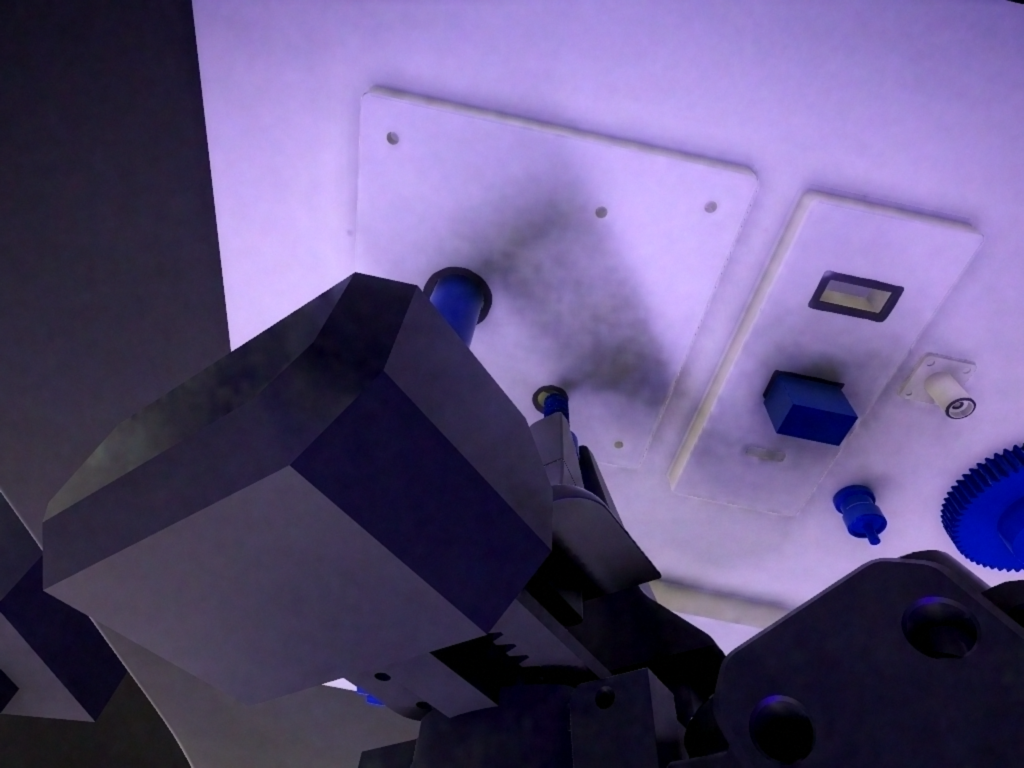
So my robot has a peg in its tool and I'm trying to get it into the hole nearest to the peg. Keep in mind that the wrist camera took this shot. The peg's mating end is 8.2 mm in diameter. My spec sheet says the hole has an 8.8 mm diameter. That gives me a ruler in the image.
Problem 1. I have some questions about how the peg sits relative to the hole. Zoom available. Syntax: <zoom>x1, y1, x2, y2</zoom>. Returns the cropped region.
<zoom>500, 350, 600, 450</zoom>
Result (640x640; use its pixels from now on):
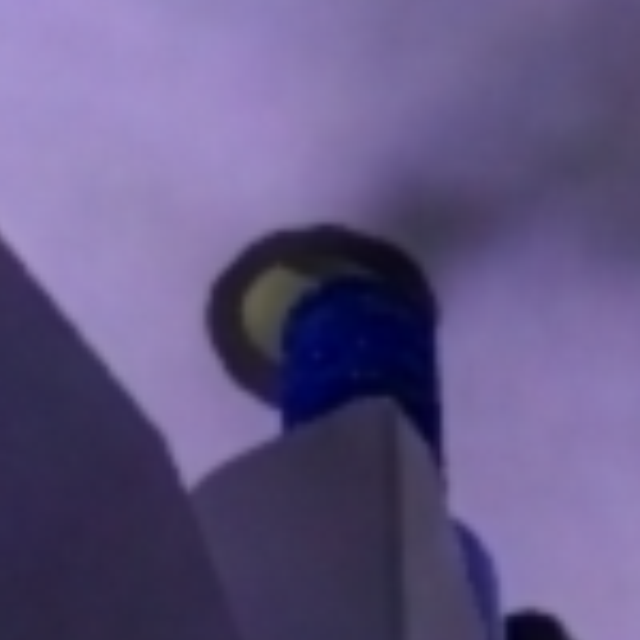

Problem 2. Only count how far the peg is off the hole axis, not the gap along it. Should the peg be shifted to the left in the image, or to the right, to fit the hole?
It should be shifted to the left.

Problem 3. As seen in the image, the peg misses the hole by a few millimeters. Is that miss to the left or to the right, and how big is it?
To the right, 2.1 mm

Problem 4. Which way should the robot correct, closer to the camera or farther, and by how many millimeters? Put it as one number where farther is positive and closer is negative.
+3.5 mm

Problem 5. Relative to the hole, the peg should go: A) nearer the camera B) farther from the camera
B

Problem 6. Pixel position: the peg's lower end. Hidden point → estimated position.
(358, 332)

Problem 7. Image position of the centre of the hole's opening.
(320, 321)

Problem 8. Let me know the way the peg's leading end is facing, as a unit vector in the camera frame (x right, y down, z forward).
[0.04, -0.59, 0.80]

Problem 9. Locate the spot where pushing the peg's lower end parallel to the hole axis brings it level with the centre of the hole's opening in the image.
(361, 272)

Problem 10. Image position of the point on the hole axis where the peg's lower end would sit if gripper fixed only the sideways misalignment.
(316, 381)
